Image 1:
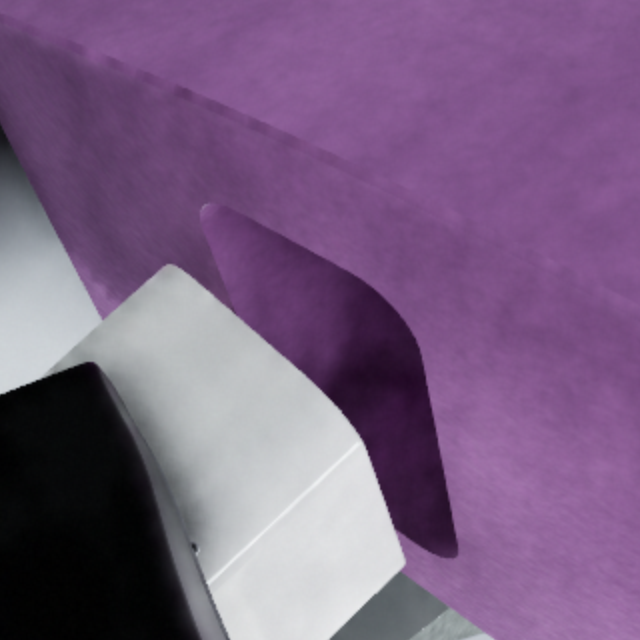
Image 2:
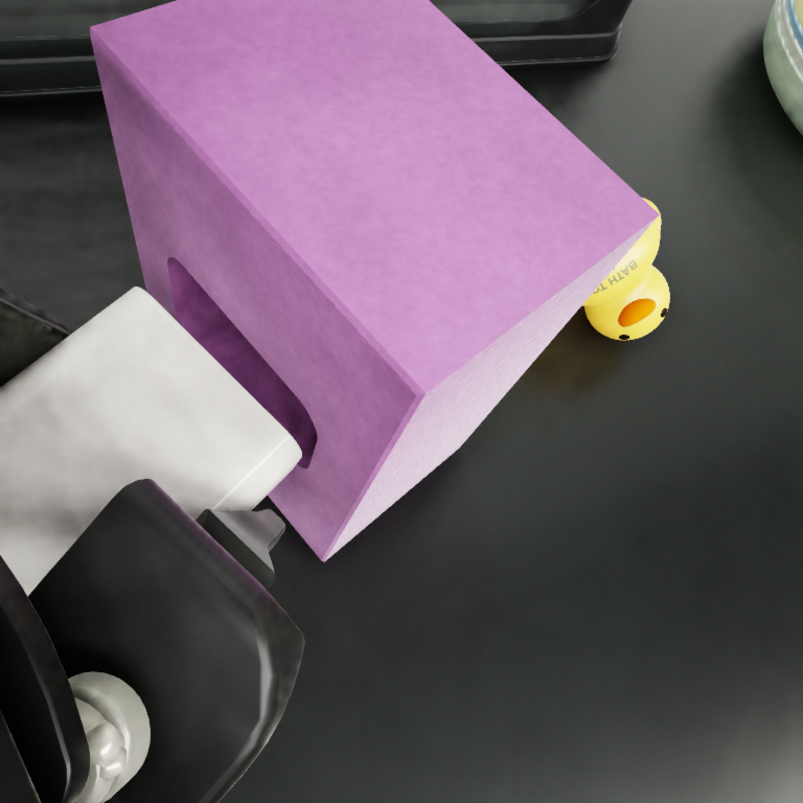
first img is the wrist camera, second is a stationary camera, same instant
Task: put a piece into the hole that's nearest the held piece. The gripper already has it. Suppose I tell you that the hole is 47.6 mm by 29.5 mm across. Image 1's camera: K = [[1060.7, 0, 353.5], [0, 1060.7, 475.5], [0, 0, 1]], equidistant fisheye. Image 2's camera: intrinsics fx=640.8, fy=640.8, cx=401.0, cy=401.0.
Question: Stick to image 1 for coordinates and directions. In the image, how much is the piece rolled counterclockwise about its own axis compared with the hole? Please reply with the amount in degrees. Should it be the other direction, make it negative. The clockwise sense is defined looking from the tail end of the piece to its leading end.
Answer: -9
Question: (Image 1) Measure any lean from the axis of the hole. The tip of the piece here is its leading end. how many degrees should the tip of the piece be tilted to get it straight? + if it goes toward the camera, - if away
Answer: -9°
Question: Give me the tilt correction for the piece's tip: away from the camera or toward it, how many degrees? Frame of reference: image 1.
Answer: Away from the camera, 9°
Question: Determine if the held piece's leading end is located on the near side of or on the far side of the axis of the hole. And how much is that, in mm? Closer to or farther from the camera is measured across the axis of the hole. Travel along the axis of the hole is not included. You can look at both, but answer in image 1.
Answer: 0.5 mm to the far side
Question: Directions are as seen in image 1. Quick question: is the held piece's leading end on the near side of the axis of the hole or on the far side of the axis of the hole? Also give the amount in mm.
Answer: 0.5 mm to the far side
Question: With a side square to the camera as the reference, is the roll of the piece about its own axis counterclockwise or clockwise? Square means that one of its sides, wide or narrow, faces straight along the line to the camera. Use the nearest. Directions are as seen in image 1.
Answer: counterclockwise
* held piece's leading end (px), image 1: [298, 429]
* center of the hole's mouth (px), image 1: [337, 398]
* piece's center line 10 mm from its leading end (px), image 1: [229, 494]
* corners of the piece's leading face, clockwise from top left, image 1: [152, 239], [358, 419], [412, 574], [261, 434]
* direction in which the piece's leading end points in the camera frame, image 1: [0.71, -0.69, 0.16]
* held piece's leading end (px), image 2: [218, 383]
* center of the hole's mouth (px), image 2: [239, 368]
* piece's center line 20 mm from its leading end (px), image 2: [139, 451]
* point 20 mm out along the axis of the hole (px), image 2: [154, 421]
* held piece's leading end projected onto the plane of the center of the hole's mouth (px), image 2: [240, 370]
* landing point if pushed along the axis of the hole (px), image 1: [333, 395]
